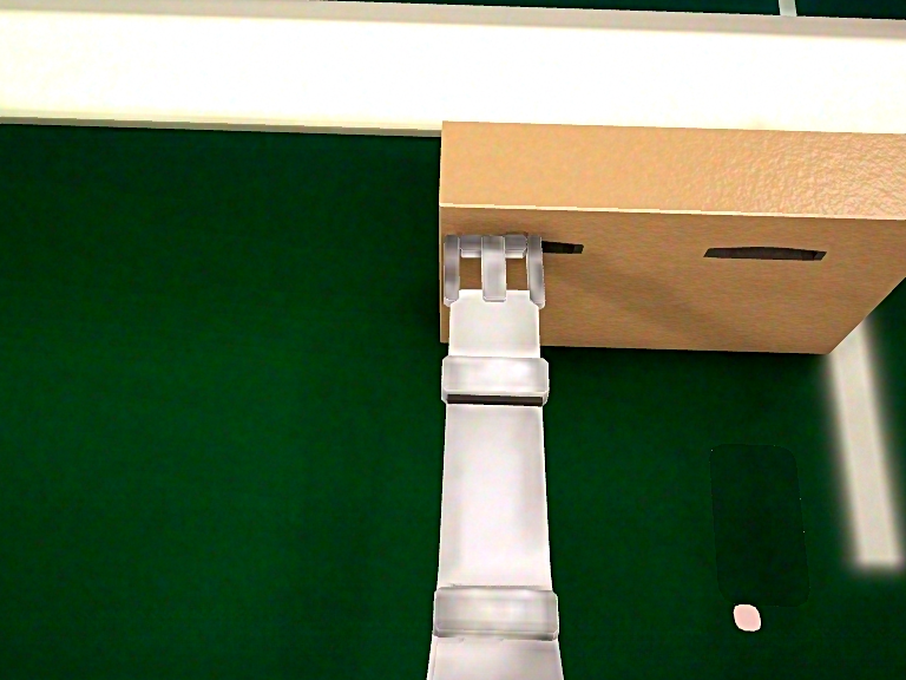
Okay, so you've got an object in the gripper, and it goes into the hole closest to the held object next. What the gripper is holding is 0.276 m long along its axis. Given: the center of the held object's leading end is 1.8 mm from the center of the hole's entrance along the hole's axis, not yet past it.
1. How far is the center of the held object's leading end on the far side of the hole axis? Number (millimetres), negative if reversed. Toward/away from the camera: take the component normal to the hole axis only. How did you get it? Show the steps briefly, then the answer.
Leading end at (493, 234), hole at (523, 246)
Gap along the axis ≈ 1.8 mm
Pushed straight in, it lands at (493, 227)
Its miss has a component of 19.0 px towards the camera
Scale that way ≈ 2.26 px/mm
Offset = 19.0 / 2.26 = 8.4 mm
=> -8.4
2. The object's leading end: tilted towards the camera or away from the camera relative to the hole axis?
away
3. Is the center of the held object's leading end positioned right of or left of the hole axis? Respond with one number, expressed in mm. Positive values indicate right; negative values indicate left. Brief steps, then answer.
Leading end at (493, 234), hole at (523, 246)
Gap along the axis ≈ 1.8 mm
Pushed straight in, it lands at (493, 227)
Its miss has a component of 30.6 px left
Scale that way ≈ 4.62 px/mm
Offset = 30.6 / 4.62 = 6.6 mm
=> -6.6
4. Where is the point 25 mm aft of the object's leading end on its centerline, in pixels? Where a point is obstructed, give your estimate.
(491, 332)
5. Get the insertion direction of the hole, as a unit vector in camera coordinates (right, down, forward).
[0.03, -0.92, 0.39]
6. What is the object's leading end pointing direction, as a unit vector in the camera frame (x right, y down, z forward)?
[0.04, -0.84, 0.55]
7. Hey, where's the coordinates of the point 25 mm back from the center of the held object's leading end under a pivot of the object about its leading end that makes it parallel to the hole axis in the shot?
(491, 343)
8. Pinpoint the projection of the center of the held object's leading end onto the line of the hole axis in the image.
(523, 253)
